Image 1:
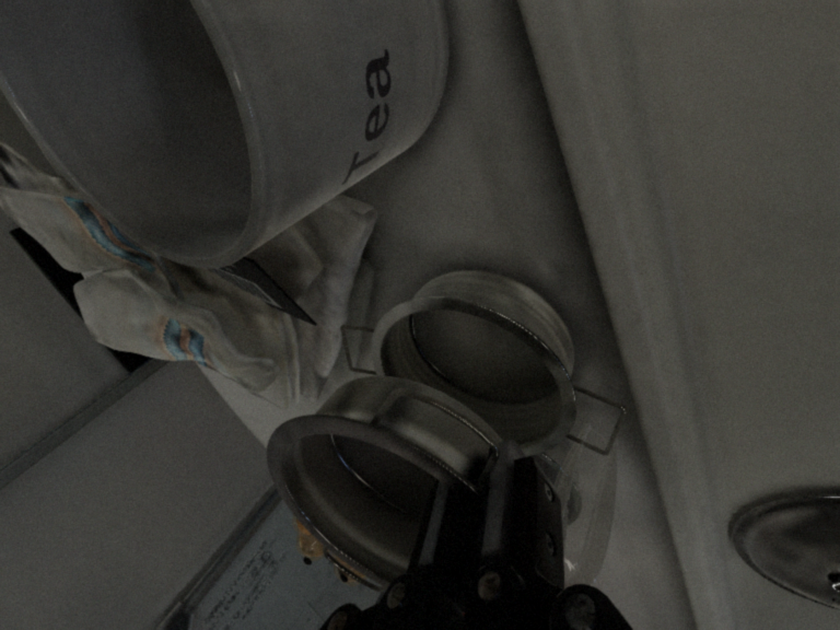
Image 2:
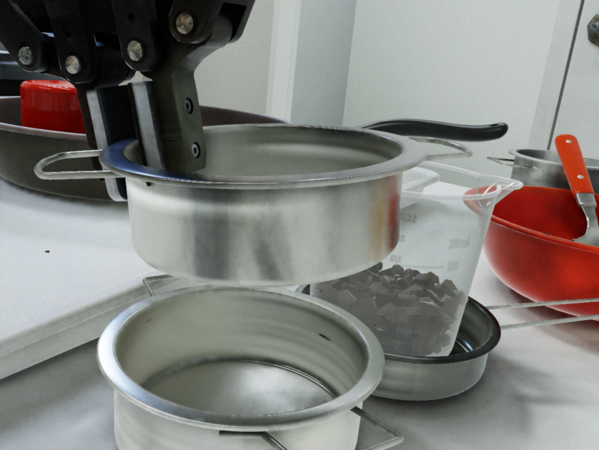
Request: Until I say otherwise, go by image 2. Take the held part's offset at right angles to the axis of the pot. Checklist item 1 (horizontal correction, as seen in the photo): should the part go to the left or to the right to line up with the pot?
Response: Left

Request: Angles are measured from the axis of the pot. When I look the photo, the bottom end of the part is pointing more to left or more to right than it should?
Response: right

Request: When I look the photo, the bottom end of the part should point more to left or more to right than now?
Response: left

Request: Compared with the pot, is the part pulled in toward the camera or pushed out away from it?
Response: Pulled in
